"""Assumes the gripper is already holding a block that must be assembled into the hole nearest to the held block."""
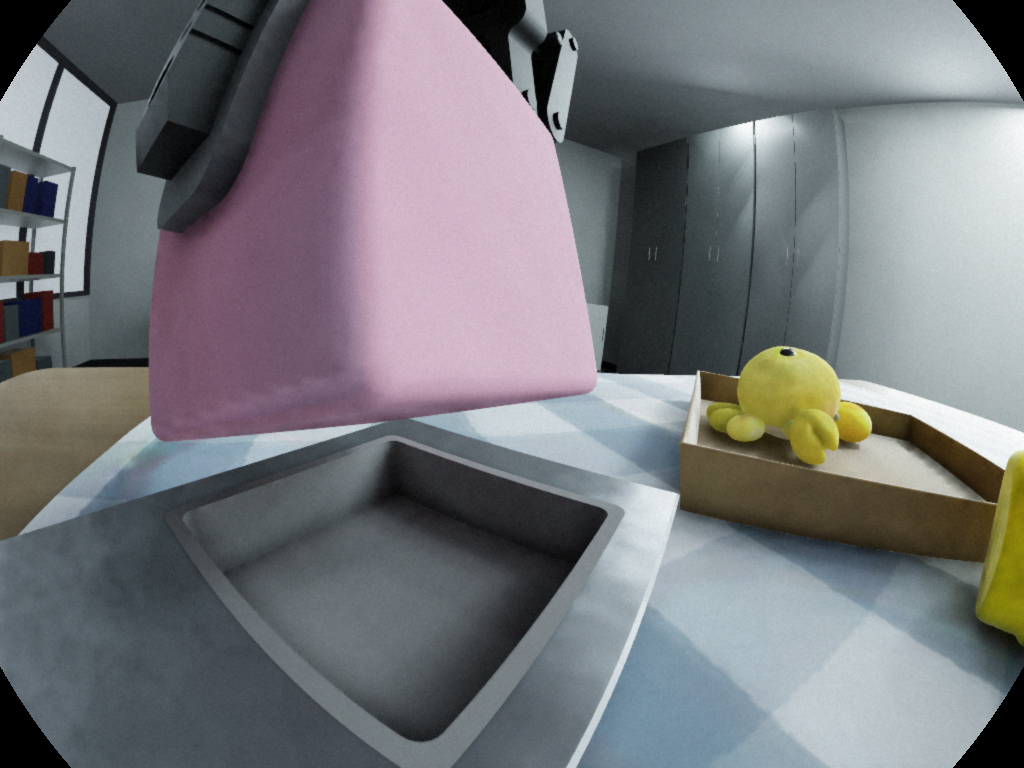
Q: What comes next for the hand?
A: Swing the block's back end 7° to the right and 20° toward the viewer, pivoting on its leading end. Twist it 3° clockwise, as seen from its back end. Move the block 2.7 mm to the right. Then push it straight in.
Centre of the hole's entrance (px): (396, 525)
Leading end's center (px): (375, 420)
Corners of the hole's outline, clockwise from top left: (178, 514), (392, 439), (611, 510), (425, 752)
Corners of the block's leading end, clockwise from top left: (151, 443), (367, 408), (601, 392), (377, 422)
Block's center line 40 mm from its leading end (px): (363, 162)
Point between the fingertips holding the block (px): (358, 225)
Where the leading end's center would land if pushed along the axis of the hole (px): (378, 525)
